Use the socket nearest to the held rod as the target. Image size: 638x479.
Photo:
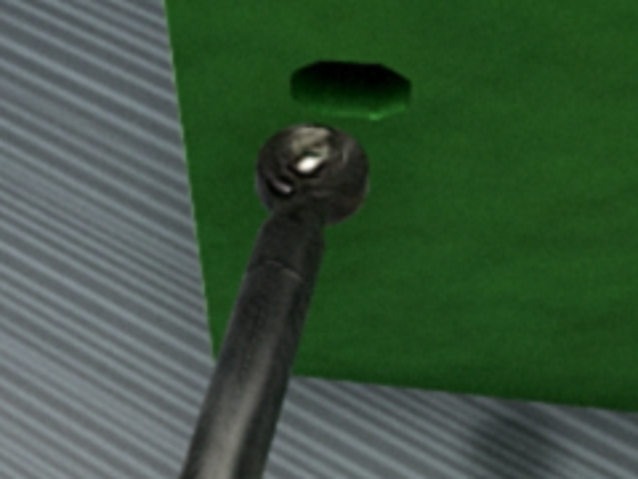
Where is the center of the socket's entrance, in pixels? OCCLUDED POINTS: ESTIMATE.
(350, 90)
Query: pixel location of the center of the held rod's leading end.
(323, 136)
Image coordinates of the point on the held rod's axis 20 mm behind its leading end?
(268, 310)
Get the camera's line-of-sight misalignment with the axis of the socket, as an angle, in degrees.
51 deg
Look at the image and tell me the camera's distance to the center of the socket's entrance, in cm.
13.0 cm
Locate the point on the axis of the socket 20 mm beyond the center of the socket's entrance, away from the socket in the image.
(326, 279)
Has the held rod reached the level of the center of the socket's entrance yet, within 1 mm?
No
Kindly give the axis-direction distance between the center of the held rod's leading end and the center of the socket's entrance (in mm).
6 mm
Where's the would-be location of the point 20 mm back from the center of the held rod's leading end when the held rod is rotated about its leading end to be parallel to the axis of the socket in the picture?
(295, 336)
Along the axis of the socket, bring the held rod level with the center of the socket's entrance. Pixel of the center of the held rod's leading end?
(330, 81)
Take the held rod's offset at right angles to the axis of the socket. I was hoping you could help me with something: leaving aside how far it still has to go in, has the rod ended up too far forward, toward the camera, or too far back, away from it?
forward
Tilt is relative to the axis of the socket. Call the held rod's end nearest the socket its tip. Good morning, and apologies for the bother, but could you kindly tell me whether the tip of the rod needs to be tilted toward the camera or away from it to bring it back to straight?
Toward
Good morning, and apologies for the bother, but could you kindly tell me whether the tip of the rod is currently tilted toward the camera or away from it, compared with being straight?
Away
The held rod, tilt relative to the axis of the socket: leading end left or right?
Right
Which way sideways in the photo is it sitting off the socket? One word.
left
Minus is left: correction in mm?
2 mm
